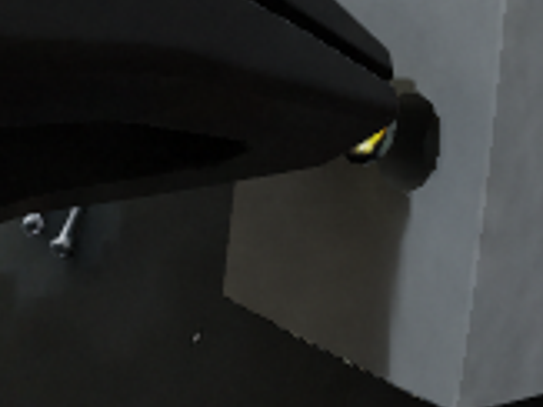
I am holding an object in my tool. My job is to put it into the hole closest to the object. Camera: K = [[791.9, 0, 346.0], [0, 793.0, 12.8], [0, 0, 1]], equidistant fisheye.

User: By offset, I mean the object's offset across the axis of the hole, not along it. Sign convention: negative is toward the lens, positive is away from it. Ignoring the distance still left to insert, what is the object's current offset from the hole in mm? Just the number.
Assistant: 3.5

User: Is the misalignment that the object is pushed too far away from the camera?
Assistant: Yes

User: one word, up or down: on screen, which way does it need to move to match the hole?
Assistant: down
